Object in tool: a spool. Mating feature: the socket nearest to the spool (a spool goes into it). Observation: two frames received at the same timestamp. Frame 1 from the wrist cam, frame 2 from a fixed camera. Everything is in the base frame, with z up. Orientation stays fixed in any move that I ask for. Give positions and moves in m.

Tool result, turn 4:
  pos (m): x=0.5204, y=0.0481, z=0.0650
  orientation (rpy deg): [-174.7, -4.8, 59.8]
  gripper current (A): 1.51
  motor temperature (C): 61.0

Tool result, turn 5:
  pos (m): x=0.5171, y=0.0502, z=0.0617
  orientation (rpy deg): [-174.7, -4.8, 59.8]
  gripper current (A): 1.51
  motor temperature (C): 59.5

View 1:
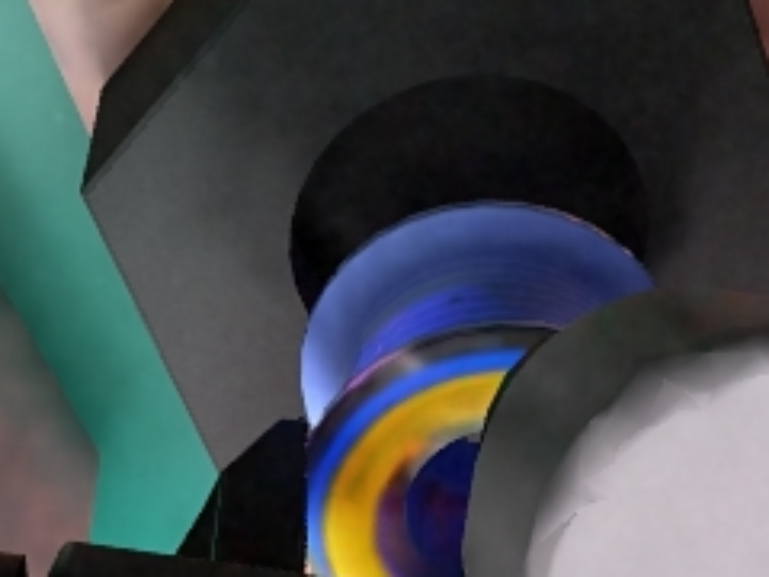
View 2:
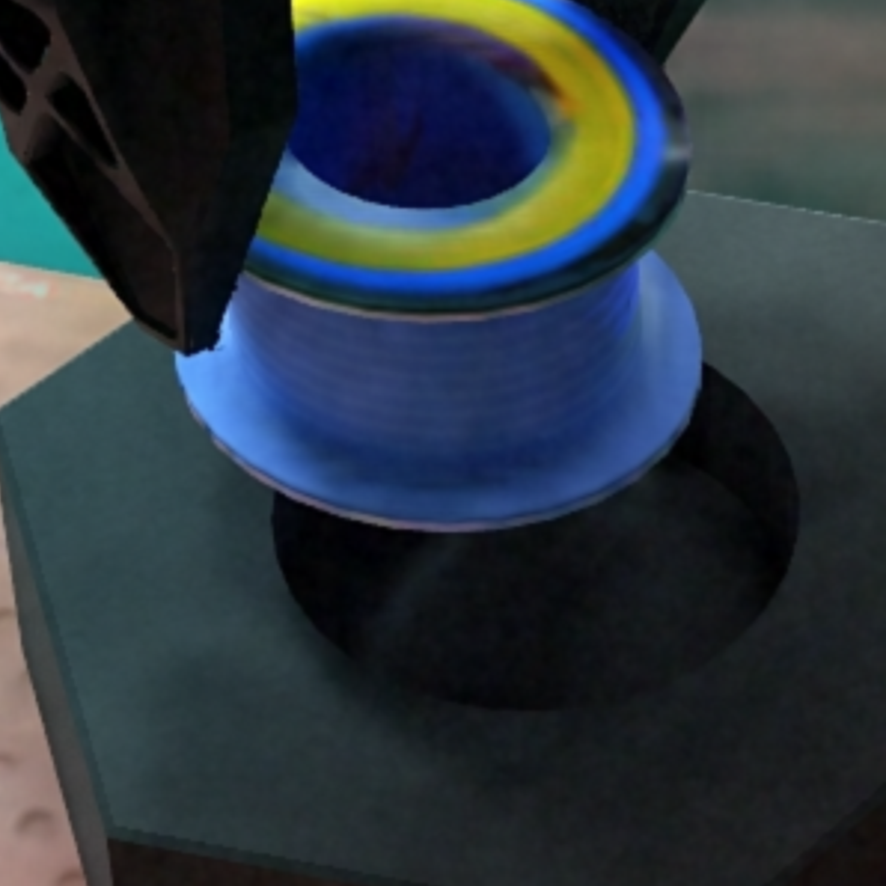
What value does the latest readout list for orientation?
[-174.7, -4.8, 59.8]
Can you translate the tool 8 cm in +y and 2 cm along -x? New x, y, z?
x=0.4971, y=0.1302, z=0.0617
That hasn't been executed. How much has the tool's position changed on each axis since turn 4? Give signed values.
x=-0.0033, y=0.0021, z=-0.0033
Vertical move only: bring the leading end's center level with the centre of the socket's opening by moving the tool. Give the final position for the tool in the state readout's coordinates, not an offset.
x=0.5171, y=0.0502, z=0.0484
